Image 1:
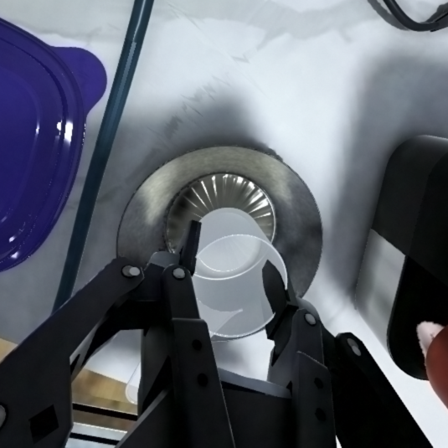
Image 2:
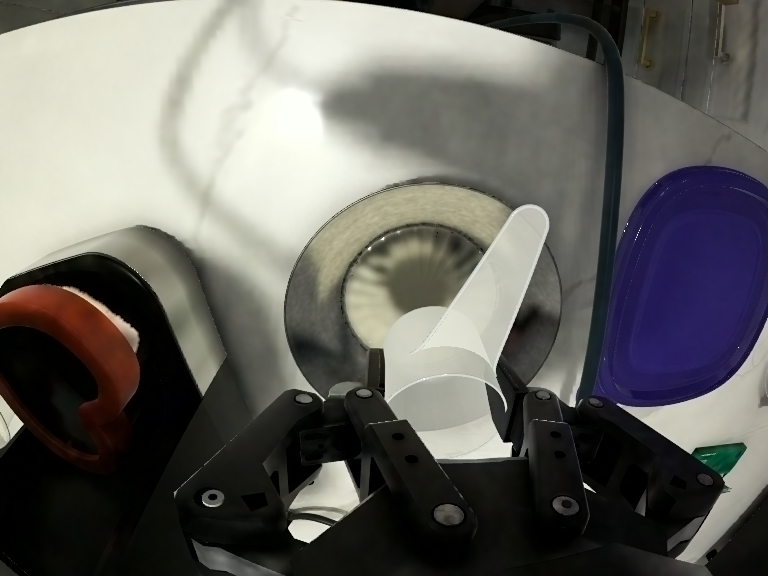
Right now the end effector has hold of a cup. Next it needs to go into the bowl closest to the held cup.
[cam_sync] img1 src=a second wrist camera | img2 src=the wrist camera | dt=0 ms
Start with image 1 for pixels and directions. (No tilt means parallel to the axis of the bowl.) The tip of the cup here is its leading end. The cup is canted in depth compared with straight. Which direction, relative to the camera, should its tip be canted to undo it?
Toward the camera
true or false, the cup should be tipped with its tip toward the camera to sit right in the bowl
true
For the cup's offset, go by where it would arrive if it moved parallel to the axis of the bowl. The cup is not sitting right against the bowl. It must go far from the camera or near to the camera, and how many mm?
Far from the camera, by 6.0 mm.
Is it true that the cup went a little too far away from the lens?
No
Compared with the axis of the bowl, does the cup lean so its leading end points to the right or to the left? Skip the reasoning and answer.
left
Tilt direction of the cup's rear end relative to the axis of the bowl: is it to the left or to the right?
right
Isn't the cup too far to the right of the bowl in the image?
Yes
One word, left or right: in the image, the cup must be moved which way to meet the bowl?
left
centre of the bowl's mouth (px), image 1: (224, 247)
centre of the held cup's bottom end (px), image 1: (225, 241)
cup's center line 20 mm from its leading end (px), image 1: (229, 256)
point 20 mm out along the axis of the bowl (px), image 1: (226, 265)
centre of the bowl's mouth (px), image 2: (427, 327)
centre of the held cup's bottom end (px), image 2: (430, 344)
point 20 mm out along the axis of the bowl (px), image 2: (432, 351)
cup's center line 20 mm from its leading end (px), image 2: (435, 373)
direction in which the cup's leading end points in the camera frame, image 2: [-0.01, -0.49, 0.87]
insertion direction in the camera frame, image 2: [-0.01, -0.41, 0.91]
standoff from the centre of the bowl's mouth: 4.5 mm
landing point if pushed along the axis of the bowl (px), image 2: (429, 339)
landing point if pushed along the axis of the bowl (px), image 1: (225, 237)
